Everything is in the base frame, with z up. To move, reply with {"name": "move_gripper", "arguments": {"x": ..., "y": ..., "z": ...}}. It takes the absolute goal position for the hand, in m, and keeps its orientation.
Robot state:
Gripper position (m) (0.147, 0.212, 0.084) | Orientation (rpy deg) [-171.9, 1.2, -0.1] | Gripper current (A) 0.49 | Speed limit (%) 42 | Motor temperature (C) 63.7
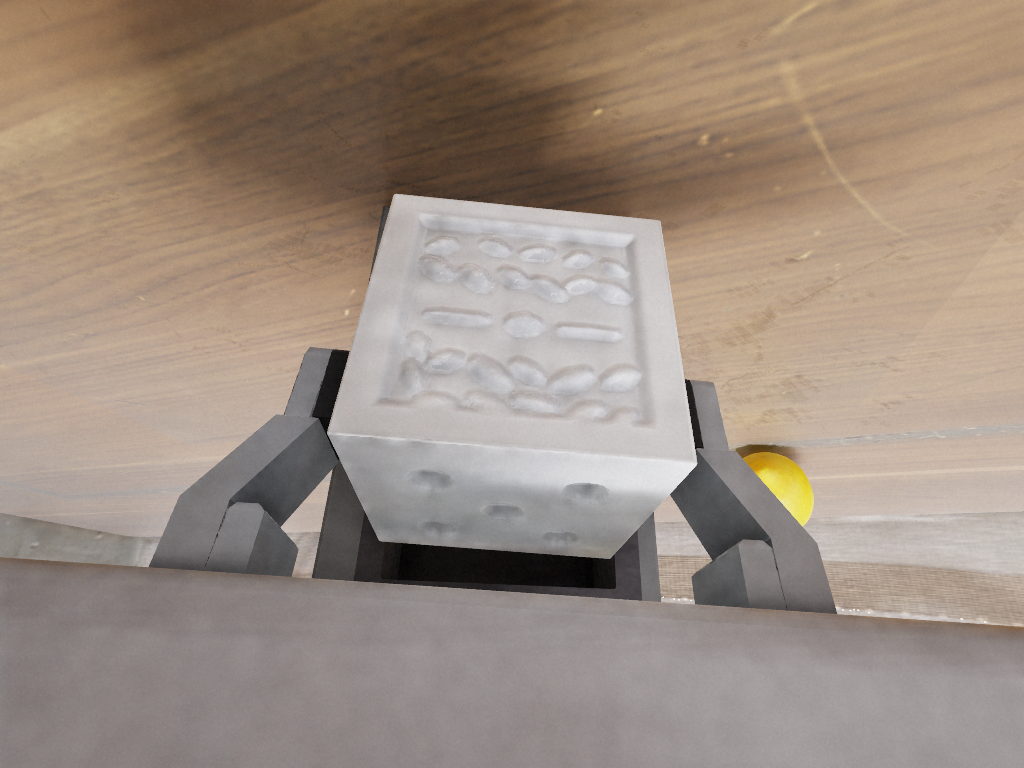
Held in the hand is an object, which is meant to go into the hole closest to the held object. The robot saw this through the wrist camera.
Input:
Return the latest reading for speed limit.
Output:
42%
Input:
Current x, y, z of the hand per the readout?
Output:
(0.147, 0.212, 0.084)
